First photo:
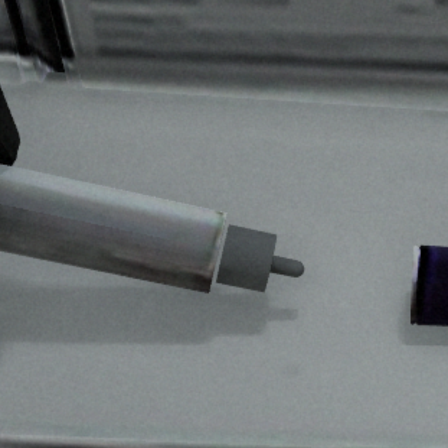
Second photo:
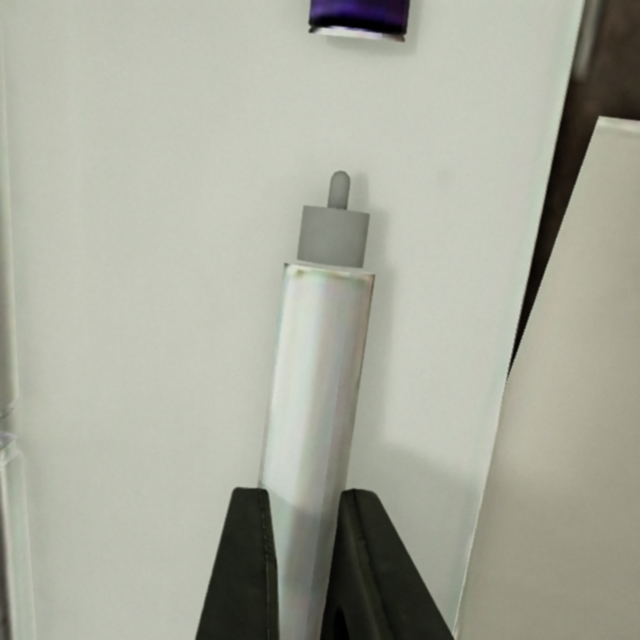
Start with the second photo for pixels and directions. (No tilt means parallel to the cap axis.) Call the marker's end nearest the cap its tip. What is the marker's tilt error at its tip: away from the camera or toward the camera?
The tip is off by 15° away from the camera.
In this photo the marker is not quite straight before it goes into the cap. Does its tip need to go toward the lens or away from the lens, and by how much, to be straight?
Toward the lens, 15°
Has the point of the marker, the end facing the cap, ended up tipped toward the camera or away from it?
Away from it
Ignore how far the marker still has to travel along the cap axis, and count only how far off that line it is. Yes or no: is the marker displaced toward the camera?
Yes
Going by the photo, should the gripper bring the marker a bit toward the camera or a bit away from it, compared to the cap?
A bit away from the camera, 2.4 mm.
